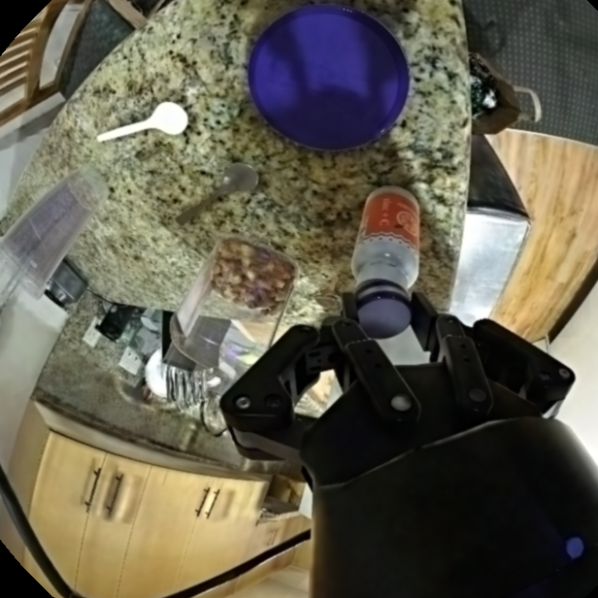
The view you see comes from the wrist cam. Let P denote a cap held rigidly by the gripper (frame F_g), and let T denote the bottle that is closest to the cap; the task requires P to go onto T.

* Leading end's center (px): (379, 304)
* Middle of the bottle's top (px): (380, 295)
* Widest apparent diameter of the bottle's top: 52 px
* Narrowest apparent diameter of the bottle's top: 31 px
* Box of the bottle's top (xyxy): [354, 278, 406, 310]
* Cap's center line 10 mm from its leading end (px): (381, 314)
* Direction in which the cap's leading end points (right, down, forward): [0.04, -0.67, 0.74]
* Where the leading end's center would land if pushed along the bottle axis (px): (381, 293)

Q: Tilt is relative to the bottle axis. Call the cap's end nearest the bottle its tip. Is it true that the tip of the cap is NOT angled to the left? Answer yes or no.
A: no

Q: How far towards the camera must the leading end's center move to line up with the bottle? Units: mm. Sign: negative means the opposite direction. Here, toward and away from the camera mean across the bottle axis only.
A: -2.3

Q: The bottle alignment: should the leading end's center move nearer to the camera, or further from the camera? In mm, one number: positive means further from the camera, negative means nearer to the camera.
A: +2.3

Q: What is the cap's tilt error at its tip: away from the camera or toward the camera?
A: The tip is off by 13° away from the camera.

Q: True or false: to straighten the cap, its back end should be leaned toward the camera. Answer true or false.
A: false
